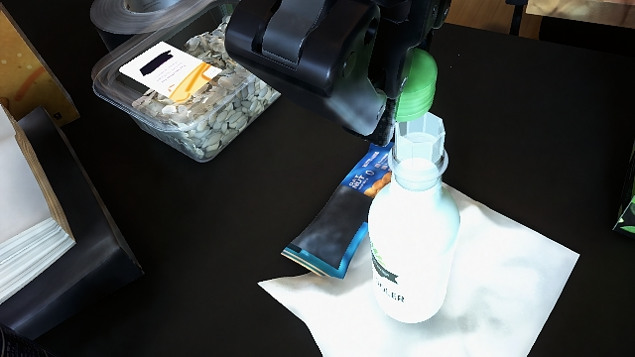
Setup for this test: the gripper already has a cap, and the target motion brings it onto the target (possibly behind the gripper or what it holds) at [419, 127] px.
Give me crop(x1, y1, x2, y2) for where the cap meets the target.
crop(320, 20, 470, 170)
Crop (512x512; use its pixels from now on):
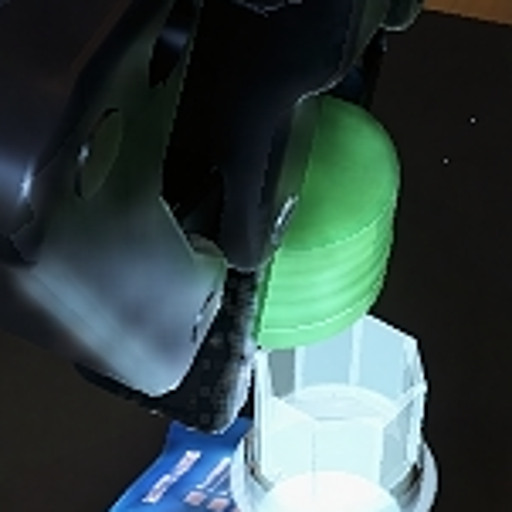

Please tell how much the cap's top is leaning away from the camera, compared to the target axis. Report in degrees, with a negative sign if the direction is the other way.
-8

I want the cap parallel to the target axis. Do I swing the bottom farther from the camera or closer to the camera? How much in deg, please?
8 degrees closer

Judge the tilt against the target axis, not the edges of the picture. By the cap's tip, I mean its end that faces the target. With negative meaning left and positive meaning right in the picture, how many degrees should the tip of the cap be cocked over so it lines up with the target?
3°

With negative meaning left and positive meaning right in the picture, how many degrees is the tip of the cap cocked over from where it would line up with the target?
-3°

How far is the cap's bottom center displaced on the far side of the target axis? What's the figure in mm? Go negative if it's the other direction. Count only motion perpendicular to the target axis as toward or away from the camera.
8

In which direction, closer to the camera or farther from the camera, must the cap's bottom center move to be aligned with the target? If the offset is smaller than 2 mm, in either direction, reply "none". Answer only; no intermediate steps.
Closer

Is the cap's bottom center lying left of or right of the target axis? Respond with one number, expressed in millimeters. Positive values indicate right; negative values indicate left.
-8

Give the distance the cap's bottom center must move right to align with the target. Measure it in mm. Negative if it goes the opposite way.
8

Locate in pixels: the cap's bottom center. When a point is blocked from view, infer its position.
[275, 262]

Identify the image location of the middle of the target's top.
[339, 369]

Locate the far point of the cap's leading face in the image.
[280, 182]

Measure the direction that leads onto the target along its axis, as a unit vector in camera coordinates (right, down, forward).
[0.13, 0.62, 0.77]

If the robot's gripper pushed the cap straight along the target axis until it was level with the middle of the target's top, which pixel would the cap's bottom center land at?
[274, 319]

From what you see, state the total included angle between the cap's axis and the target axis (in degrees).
9
